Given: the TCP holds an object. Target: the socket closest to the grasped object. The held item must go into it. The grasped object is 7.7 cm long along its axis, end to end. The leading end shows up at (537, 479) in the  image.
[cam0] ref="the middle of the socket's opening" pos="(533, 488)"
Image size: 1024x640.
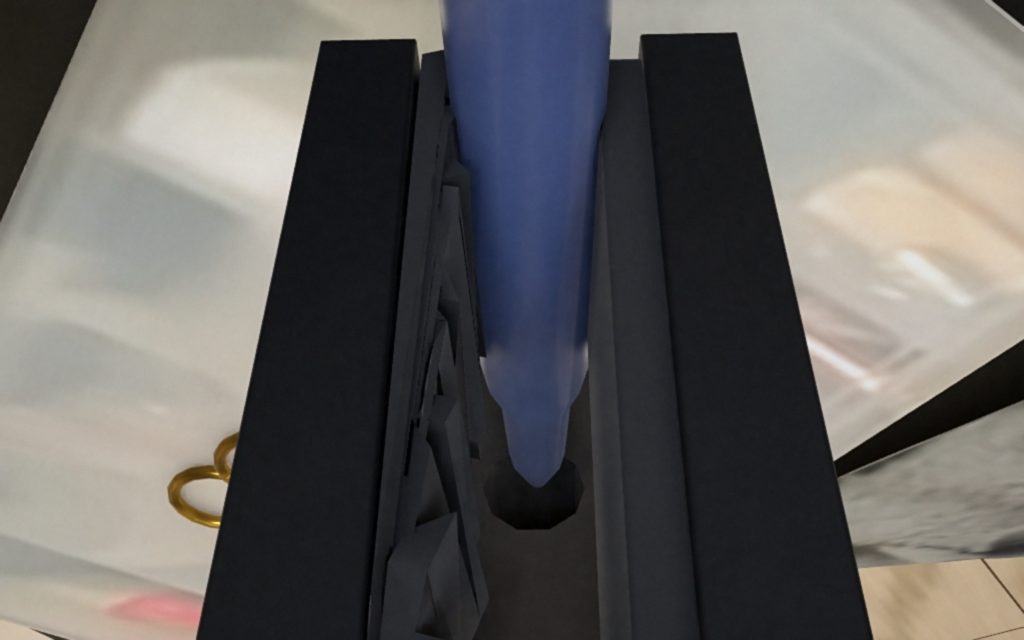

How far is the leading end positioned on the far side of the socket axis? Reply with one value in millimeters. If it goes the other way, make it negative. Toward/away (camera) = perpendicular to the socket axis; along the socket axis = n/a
-0.2
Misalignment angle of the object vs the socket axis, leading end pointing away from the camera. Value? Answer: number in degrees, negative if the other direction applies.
13
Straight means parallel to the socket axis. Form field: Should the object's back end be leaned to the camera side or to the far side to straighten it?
The back end should be leaned 13° to the far side.
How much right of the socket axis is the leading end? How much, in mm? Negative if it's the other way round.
0.5
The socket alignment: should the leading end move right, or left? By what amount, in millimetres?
left, 0.5 mm
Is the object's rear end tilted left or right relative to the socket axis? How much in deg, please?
0°
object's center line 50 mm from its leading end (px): (531, 216)
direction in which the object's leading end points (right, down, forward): [0.03, 0.52, 0.86]
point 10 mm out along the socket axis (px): (531, 435)
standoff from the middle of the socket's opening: 1.9 mm
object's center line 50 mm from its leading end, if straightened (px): (523, 116)
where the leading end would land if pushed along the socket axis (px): (537, 489)
